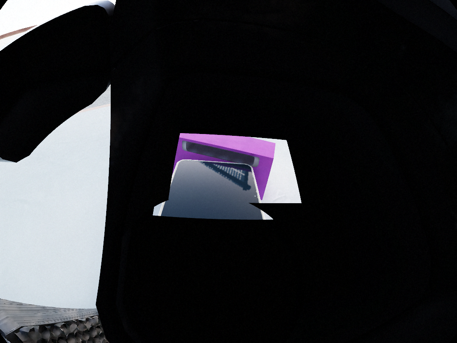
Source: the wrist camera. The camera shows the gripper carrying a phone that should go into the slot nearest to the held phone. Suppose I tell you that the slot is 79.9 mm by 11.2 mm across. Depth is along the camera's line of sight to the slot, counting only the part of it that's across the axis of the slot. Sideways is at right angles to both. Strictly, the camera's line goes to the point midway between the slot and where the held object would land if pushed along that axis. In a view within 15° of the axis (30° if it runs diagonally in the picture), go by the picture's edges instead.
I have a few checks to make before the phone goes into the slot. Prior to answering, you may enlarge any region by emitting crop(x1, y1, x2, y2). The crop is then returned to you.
crop(140, 100, 290, 250)
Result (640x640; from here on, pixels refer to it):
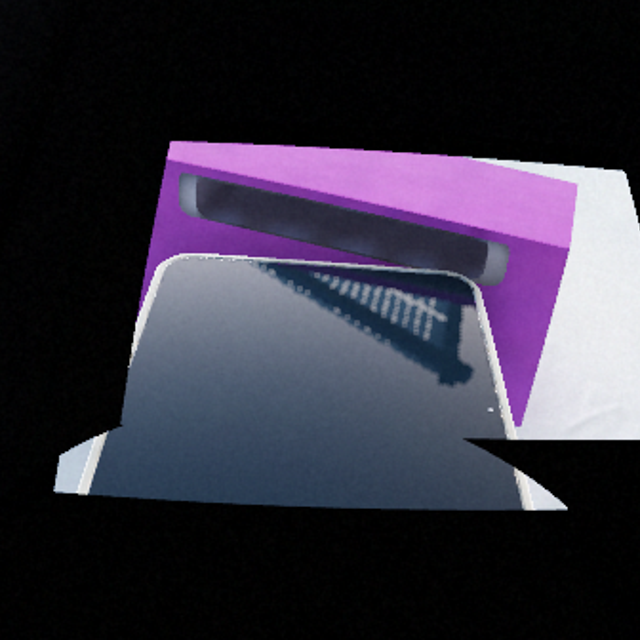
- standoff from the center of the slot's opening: 12.8 mm
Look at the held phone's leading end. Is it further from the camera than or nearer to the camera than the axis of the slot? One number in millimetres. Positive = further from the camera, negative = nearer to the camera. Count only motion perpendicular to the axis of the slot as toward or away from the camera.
6.7
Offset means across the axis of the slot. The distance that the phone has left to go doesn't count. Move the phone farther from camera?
No
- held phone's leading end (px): [318, 276]
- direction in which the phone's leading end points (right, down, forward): [-0.03, -0.54, 0.84]
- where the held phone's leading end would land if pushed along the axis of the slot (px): [334, 254]
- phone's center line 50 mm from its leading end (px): [311, 405]
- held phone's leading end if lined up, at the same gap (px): [318, 248]
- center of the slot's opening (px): [334, 227]
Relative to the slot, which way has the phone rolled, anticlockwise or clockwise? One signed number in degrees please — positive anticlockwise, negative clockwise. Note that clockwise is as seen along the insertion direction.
1
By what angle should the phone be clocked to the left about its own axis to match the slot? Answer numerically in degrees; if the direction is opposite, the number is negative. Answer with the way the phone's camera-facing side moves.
-1
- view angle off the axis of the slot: 31 degrees
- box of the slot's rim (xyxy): [195, 177, 490, 282]
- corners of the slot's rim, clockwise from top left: [196, 177], [490, 243], [482, 282], [195, 214]
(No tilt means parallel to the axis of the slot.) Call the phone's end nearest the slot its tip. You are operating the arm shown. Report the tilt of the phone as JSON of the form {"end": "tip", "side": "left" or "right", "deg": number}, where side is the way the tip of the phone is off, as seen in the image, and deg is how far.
{"end": "tip", "side": "left", "deg": 16}
